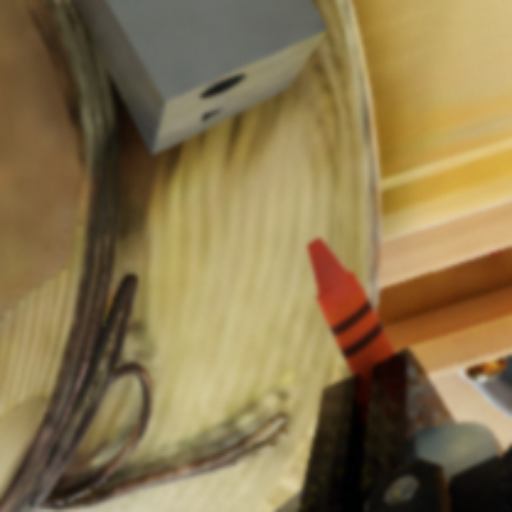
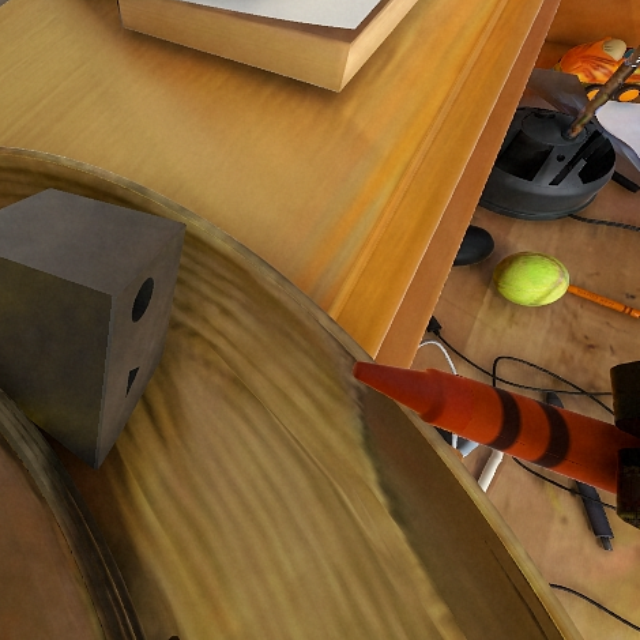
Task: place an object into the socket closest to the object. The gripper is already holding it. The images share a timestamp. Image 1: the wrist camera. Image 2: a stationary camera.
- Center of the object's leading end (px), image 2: (353, 368)
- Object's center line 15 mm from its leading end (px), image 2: (475, 410)
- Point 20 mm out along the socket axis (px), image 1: (274, 174)
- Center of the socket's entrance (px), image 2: (143, 299)
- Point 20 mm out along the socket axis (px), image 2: (254, 337)
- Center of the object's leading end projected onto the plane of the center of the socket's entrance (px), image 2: (143, 297)
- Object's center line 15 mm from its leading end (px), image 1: (347, 309)

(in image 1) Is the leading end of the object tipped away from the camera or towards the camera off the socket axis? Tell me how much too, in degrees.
3.8° away

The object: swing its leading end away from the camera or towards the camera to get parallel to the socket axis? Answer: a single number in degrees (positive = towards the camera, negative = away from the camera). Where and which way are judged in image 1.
+3.8

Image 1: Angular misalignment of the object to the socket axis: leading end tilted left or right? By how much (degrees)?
3.9° right
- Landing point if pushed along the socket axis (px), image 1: (222, 85)
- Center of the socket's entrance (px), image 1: (223, 86)
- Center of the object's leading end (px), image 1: (312, 239)

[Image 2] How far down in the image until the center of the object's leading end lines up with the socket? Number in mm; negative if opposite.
0

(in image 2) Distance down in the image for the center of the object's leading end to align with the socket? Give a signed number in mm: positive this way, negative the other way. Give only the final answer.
0
